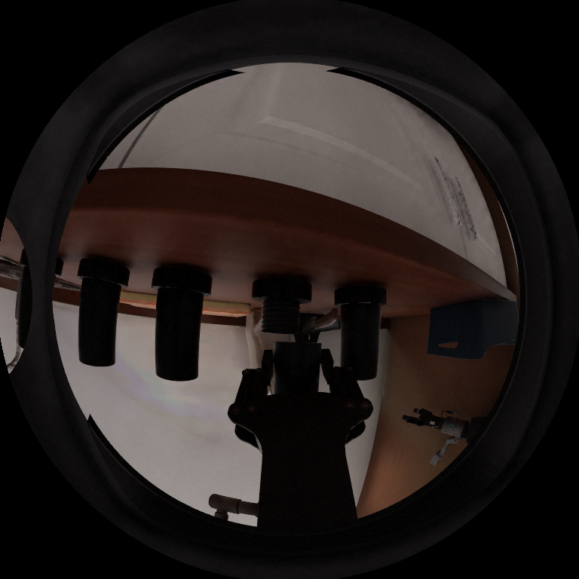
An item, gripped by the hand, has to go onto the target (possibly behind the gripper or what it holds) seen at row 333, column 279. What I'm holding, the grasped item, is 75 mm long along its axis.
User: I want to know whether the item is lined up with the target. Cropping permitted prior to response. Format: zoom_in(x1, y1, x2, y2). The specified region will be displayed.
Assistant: zoom_in(260, 300, 380, 420)
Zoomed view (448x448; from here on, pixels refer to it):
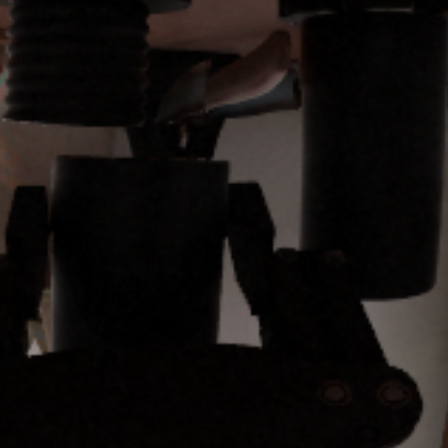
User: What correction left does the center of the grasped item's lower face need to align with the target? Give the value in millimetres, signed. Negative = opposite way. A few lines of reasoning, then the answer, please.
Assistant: Leading end at (141, 158), target at (73, 123)
Gap along the axis ≈ 8.0 mm
Pushed straight on, it lands at (142, 126)
Its miss has a component of 69.9 px right
Scale that way ≈ 4.08 px/mm
Offset = 69.9 / 4.08 = 17.1 mm
Answer: 17.1
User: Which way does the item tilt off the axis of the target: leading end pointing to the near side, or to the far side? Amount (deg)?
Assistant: Far side, 4 degrees
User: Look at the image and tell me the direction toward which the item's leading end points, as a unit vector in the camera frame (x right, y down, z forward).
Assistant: [0.04, -0.97, 0.25]
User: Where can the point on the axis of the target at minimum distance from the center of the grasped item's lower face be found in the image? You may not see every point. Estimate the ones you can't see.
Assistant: (71, 155)
